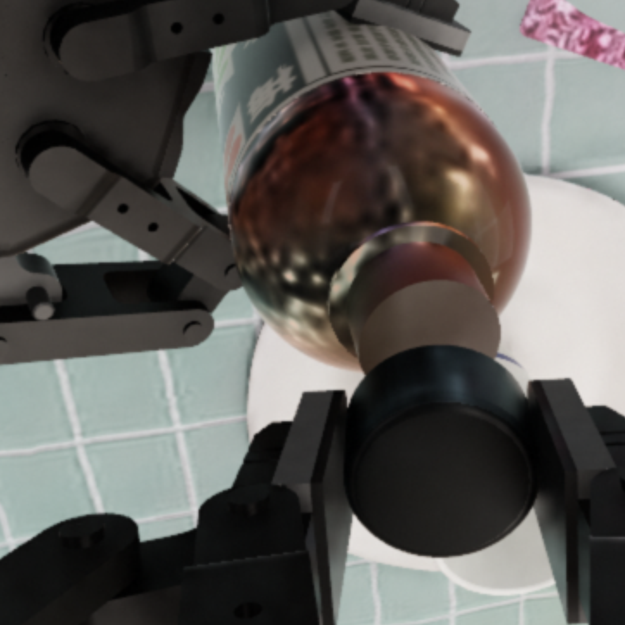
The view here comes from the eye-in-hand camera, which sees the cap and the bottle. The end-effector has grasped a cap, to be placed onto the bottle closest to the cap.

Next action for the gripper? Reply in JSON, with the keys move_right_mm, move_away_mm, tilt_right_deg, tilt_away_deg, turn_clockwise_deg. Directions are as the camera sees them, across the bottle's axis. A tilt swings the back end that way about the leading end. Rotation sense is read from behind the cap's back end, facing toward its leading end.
{"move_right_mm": 3.8, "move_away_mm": -8.5, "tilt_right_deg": 9, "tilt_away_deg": 8, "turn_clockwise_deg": 0}
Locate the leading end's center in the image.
(437, 424)
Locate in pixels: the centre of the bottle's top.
(430, 344)
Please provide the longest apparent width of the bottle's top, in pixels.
146
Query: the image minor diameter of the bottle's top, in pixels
119
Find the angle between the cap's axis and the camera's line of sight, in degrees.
34
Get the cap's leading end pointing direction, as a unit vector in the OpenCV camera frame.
[-0.01, -0.43, 0.90]
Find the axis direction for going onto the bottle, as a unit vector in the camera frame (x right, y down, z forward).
[-0.20, -0.49, 0.85]
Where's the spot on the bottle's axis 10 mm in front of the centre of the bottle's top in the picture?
(444, 377)
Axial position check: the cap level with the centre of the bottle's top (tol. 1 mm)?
No
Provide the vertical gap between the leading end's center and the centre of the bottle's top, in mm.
10.1
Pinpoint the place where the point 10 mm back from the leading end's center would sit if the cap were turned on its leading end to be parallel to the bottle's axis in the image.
(452, 462)
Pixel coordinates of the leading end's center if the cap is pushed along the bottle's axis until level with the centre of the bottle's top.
(424, 388)
